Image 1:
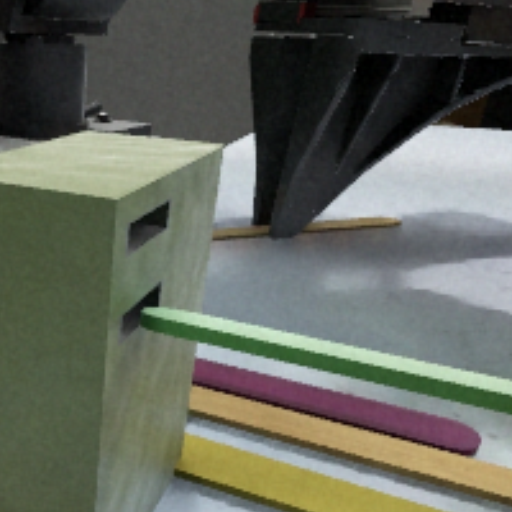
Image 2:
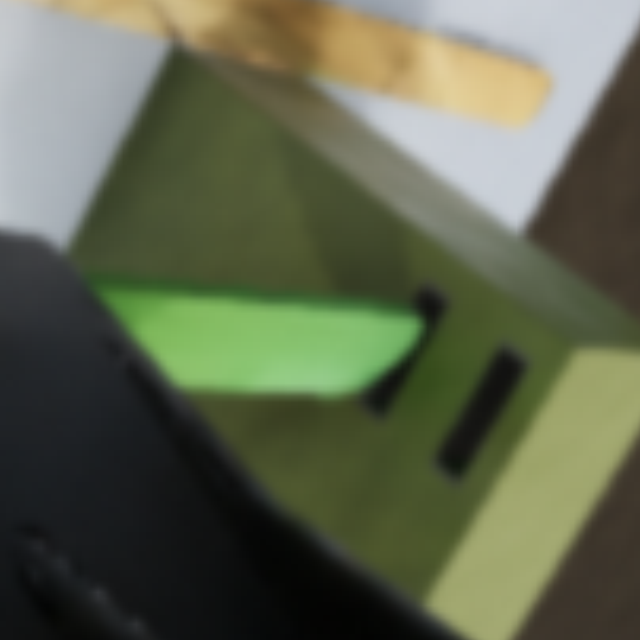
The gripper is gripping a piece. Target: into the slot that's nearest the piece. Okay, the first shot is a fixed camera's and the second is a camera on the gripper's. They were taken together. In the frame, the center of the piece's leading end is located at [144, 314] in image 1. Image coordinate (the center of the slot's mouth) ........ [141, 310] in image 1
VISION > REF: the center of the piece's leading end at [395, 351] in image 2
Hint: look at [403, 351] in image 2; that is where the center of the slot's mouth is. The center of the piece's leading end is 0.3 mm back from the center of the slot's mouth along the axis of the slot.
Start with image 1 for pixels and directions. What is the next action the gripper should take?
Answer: Turn the piece 16.3 degrees counterclockwise, as seen from its back end. Then slide it straight in.
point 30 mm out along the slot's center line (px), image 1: [404, 368]
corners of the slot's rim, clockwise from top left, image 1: [122, 316], [161, 281], [158, 306], [120, 344]
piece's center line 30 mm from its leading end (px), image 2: [211, 337]
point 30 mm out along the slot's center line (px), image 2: [214, 342]
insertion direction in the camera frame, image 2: [0.53, 0.06, 0.84]
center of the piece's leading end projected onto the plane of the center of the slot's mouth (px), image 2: [397, 351]
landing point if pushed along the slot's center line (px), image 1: [142, 314]
